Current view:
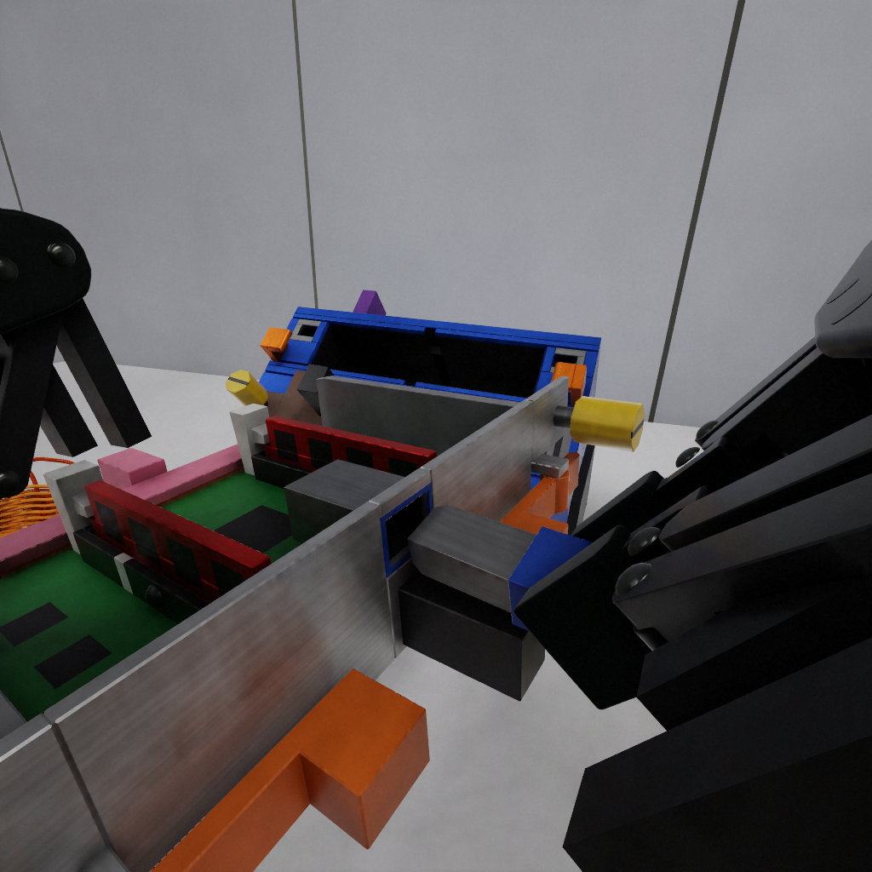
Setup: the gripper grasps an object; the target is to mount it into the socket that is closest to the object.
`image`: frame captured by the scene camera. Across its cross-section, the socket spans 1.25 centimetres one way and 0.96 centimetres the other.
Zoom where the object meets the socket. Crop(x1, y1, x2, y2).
crop(350, 380, 580, 610)
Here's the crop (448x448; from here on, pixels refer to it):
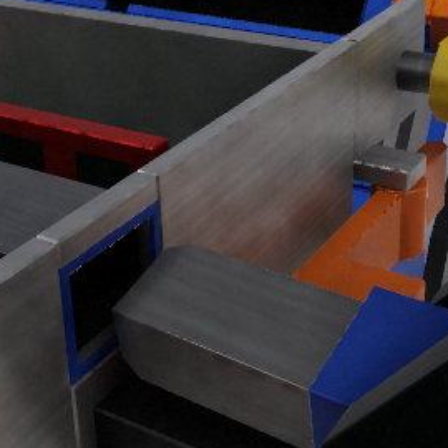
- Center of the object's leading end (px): (143, 301)
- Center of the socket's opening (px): (117, 290)
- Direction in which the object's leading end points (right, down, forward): [-0.82, -0.21, 0.53]
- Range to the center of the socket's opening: 10.6 cm
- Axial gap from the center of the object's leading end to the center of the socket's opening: 3.3 mm
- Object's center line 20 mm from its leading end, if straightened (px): (316, 359)
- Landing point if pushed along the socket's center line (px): (118, 293)
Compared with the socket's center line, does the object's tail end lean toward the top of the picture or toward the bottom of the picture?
Down
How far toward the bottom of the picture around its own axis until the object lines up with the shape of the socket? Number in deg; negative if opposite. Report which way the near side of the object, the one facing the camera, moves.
-13.2
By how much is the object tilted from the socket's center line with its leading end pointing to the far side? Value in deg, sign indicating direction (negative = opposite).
-1.3
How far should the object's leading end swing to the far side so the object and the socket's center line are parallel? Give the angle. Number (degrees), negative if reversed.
1.3
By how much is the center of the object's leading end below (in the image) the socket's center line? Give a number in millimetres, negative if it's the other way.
0.2
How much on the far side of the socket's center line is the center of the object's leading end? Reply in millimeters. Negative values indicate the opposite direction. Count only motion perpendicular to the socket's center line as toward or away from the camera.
0.4
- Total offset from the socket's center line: 0.4 mm
